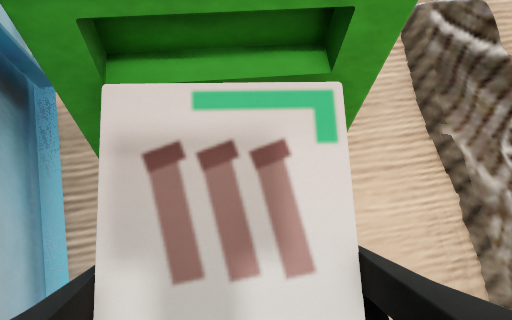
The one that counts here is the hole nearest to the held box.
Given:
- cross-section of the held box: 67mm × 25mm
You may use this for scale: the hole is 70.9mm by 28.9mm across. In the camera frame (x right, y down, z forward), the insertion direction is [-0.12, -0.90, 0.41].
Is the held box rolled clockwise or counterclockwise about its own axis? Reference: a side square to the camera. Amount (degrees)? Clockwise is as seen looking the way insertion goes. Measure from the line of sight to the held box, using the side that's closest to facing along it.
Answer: 1.4 degrees clockwise
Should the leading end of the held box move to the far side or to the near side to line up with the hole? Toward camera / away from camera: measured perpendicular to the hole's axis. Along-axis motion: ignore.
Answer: Near side
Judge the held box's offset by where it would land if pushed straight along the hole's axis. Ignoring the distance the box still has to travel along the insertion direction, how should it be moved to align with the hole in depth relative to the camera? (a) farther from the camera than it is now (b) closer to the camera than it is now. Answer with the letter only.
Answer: b
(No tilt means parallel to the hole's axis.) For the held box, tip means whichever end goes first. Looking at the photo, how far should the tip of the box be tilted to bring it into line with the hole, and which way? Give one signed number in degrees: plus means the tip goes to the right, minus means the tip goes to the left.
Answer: -4.0°
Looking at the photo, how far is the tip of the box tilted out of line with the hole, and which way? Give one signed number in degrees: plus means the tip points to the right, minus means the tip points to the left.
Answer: 4.0°
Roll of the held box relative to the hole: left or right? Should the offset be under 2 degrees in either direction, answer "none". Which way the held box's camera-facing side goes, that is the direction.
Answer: none
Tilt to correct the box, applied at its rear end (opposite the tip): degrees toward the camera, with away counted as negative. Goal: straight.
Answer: 11.4°
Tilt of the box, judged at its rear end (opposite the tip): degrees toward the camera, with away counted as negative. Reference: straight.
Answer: -11.4°
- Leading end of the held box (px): (224, 98)
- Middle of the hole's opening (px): (220, 49)
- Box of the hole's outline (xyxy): [74, 6, 356, 86]
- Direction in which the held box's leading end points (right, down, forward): [-0.05, -0.97, 0.23]
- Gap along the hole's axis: 7 mm
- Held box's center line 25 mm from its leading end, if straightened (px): (232, 173)
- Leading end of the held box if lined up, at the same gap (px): (223, 69)
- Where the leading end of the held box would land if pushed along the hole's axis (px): (222, 79)
